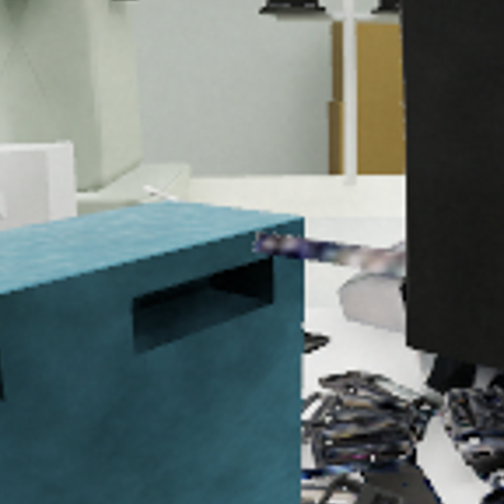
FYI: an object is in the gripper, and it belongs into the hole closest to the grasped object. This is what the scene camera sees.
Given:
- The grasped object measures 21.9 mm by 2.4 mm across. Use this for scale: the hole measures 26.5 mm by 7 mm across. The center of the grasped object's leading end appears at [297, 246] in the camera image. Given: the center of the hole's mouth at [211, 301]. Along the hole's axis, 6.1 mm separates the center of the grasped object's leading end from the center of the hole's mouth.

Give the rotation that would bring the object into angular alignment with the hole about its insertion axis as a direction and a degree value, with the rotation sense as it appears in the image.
anticlockwise 14 deg

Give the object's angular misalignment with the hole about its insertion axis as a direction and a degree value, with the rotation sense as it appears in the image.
clockwise 14 deg

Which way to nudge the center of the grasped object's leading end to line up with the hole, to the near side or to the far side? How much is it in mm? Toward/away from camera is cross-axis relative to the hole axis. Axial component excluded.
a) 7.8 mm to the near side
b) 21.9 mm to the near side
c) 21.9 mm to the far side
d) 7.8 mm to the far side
a

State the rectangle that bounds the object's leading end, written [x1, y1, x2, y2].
[246, 230, 339, 258]

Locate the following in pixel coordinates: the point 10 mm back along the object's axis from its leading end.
[363, 256]

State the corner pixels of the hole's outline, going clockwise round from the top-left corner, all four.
[130, 298], [274, 254], [274, 302], [134, 356]

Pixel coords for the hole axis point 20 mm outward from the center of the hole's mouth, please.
[345, 332]

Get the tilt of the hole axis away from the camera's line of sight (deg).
49

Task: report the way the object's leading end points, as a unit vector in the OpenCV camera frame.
[-0.76, -0.11, 0.64]

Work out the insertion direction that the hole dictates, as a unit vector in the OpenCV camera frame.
[-0.76, -0.11, 0.64]
